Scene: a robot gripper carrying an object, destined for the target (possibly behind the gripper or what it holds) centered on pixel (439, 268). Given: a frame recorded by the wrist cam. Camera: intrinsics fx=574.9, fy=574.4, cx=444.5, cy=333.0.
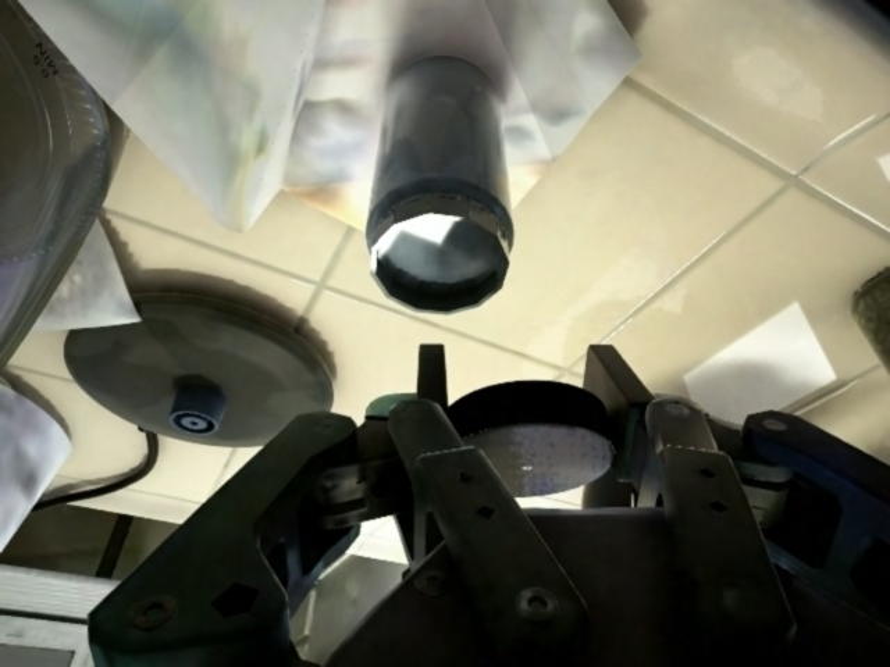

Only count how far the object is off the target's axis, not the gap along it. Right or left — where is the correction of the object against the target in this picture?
Left
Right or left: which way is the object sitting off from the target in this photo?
right
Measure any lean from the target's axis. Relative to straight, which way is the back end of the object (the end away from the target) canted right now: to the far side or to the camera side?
Far side
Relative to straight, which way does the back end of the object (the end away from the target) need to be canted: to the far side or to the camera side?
Camera side
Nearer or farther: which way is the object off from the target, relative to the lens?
Farther
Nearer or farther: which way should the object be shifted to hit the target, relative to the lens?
Nearer
